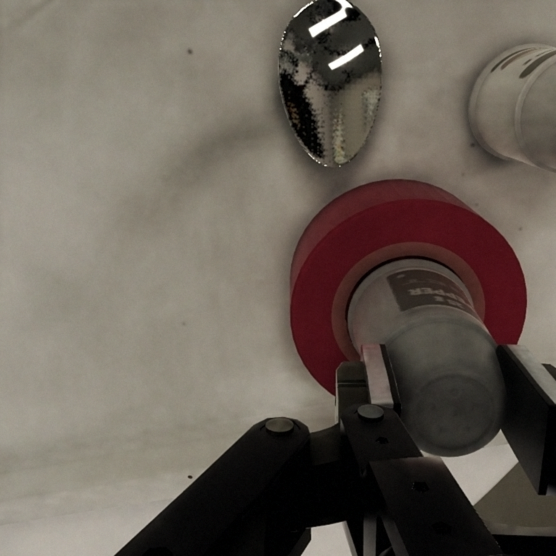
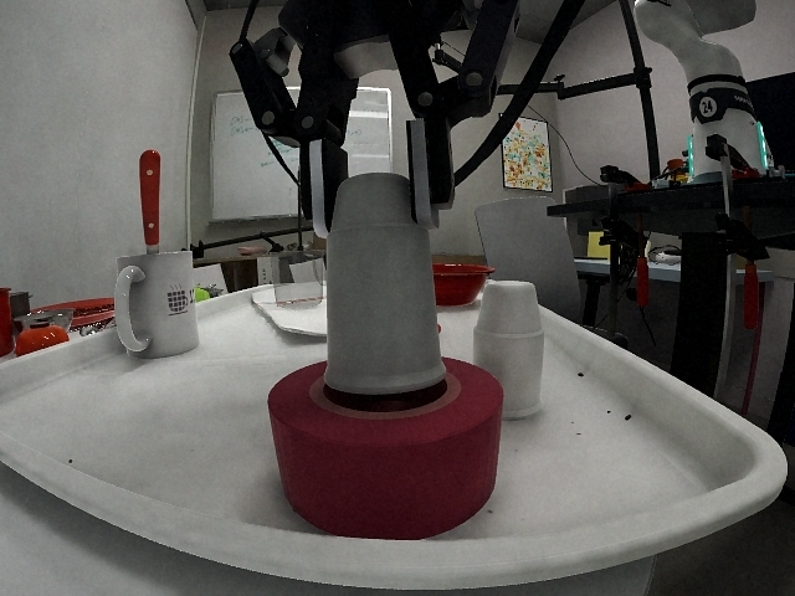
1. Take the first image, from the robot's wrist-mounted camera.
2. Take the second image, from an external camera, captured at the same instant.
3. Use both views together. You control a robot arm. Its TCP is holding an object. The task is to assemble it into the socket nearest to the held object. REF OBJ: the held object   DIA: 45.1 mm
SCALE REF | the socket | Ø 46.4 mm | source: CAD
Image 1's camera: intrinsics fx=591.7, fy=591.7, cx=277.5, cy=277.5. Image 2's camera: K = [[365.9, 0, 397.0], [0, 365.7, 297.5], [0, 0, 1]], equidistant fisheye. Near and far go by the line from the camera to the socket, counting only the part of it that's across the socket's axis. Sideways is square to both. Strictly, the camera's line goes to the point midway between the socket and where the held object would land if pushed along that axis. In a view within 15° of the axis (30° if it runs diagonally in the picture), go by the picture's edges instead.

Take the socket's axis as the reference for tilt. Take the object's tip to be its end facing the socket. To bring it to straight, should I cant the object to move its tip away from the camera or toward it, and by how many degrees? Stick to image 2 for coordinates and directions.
Tip away from the camera, 6°
